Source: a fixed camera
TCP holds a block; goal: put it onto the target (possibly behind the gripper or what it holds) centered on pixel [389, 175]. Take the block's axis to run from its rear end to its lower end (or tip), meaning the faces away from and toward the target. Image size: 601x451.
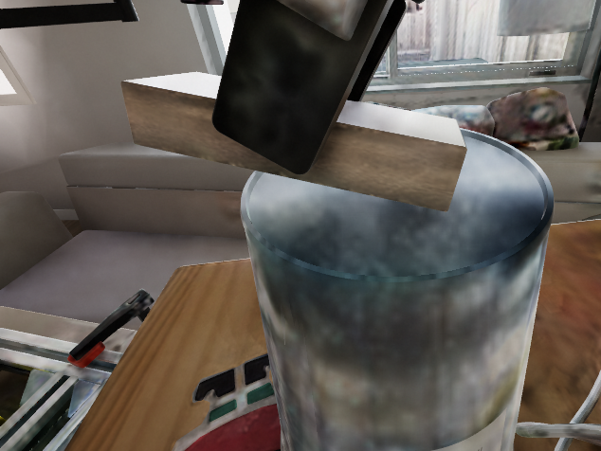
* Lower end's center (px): [301, 158]
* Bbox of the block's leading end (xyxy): [132, 121, 448, 213]
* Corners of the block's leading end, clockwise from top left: [132, 144], [201, 121], [442, 169], [448, 213]
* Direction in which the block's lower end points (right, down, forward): [-0.14, 0.88, 0.45]
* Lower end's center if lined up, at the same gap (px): [388, 145]
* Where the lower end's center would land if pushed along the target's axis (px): [307, 189]

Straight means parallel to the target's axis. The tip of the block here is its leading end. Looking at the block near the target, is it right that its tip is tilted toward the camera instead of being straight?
Yes

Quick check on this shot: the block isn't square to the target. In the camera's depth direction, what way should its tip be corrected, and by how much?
Away from the camera, 3°

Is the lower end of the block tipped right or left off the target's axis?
Left

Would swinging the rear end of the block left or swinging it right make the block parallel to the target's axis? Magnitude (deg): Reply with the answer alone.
12° left
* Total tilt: 12°
